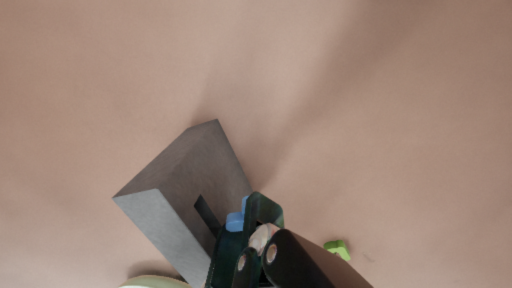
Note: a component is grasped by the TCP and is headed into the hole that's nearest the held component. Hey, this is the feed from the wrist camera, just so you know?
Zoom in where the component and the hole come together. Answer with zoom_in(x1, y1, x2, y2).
zoom_in(160, 160, 270, 270)
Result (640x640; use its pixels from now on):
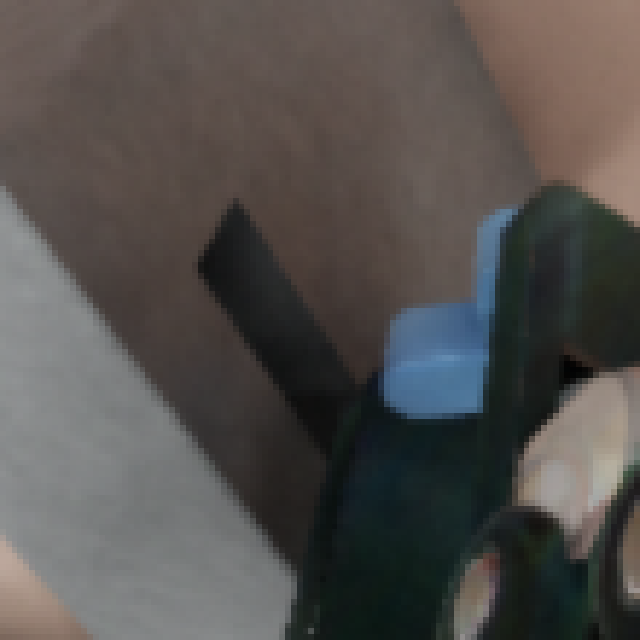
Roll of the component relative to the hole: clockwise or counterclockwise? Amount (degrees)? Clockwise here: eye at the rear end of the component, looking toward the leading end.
clockwise, 0.6 degrees
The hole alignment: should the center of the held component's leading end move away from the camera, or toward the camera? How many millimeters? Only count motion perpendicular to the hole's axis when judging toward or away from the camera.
toward, 5.0 mm
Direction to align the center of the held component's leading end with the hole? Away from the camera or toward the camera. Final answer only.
toward
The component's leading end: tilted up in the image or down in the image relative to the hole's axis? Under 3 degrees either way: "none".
none
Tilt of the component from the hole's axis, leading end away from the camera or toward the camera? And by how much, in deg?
toward, 16.0 degrees
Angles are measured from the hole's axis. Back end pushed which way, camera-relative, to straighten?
Toward the camera.
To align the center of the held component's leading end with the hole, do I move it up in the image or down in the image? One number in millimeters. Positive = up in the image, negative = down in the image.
4.7
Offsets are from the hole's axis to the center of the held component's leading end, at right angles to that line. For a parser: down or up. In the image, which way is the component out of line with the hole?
down
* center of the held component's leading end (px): (386, 366)
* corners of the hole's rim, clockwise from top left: (235, 195), (359, 387), (330, 465), (194, 267)
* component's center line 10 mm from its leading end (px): (480, 352)
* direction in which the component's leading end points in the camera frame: [-0.98, 0.17, 0.06]
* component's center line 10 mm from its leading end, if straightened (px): (471, 355)
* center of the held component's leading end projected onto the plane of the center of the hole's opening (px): (313, 375)
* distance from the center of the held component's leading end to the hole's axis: 6.8 mm
